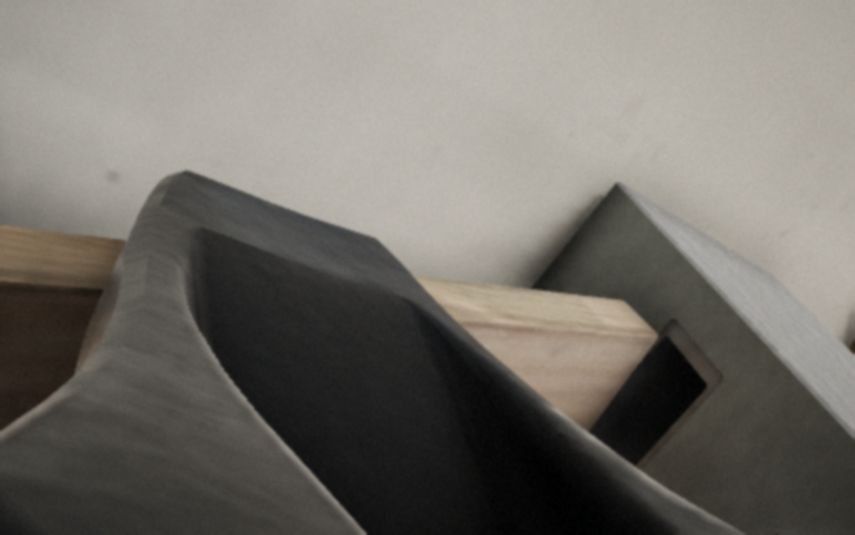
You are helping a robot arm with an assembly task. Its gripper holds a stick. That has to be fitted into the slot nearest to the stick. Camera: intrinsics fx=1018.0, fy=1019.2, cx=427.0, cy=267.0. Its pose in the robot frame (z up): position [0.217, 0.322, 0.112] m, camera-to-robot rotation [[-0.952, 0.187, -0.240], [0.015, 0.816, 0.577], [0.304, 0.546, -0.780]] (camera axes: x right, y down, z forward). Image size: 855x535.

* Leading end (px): x=604, y=370
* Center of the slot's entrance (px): x=633, y=419
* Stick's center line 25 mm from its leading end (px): x=470, y=365
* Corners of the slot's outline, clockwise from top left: x=666, y=334, x=708, y=386, x=599, y=506, x=565, y=450
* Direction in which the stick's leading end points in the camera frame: [0.72, 0.09, 0.69]
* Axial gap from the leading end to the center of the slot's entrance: 2.0 mm
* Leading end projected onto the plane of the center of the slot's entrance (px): x=614, y=375
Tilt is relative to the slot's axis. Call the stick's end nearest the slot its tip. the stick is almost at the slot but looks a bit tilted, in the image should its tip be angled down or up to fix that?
its tip should be angled down.
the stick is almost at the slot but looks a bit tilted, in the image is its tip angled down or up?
its tip is angled up.
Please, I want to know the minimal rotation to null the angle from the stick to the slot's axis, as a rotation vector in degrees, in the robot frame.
[10, 12, -7]
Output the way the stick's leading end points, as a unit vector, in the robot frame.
[-0.83, 0.49, -0.27]
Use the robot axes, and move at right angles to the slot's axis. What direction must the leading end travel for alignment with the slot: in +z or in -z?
+z
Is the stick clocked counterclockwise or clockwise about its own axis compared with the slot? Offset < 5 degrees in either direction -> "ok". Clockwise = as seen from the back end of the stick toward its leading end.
ok
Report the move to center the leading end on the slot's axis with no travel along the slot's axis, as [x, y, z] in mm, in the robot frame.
[0.9, 1.1, 7.2]
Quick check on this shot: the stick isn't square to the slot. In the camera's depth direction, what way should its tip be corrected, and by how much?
Toward the camera, 12°
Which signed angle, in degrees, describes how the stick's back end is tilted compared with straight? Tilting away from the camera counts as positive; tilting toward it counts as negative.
-12°
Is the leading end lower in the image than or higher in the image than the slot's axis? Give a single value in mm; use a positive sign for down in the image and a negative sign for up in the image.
-4.2
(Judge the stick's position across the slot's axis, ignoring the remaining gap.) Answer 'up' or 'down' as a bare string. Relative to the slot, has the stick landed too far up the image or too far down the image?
up
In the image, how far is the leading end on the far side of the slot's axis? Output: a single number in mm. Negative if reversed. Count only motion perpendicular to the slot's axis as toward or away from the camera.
6.0
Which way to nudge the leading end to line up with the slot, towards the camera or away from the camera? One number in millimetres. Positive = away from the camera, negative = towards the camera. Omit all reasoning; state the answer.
-6.0
